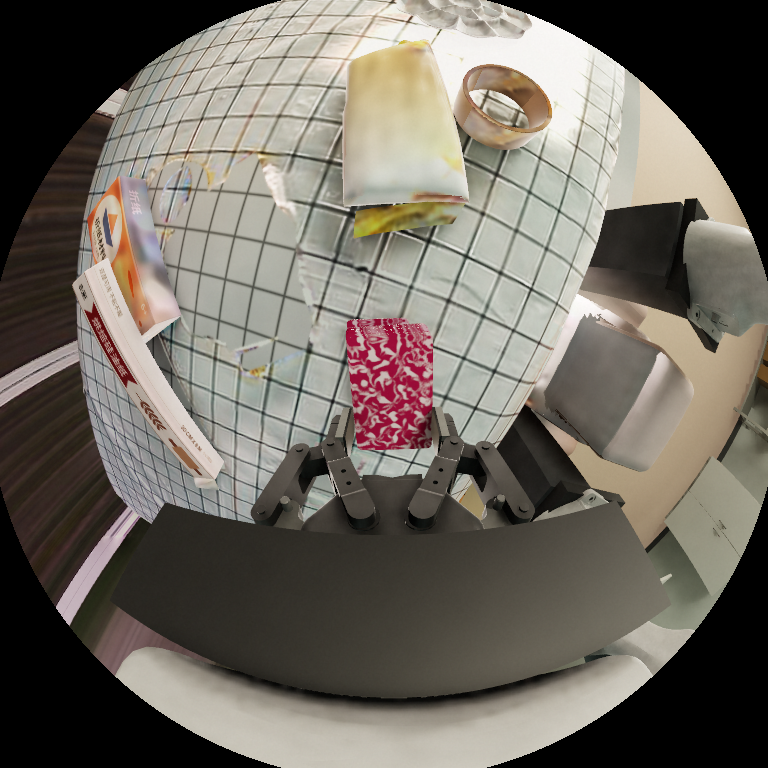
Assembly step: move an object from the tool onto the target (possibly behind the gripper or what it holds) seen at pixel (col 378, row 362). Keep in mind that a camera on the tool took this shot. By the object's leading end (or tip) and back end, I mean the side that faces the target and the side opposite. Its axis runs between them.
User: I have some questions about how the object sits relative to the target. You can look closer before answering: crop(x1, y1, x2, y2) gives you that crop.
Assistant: crop(290, 300, 490, 500)
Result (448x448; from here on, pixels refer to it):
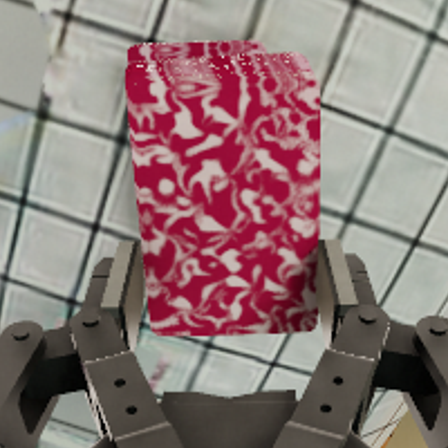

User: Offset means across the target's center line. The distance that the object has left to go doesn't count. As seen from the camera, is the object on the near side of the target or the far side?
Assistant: near

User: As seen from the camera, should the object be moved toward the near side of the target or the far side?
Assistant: far

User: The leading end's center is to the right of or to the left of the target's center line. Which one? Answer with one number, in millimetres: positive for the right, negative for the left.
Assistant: 11.5

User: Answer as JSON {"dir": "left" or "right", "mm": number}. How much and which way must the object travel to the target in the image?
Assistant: {"dir": "left", "mm": 11.5}

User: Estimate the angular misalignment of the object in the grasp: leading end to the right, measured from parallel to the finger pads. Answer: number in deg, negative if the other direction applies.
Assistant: 0

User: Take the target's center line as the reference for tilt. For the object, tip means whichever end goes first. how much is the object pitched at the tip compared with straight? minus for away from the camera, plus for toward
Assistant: -7°

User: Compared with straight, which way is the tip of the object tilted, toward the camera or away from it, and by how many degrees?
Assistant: Away from the camera, 7°
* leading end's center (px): (224, 191)
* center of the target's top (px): (199, 140)
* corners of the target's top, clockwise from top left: (125, 45), (262, 38), (266, 227), (143, 230)
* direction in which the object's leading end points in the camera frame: [0.03, -0.28, 0.96]
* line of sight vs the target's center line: 19 deg
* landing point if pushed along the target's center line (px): (227, 123)
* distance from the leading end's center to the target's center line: 14.7 mm
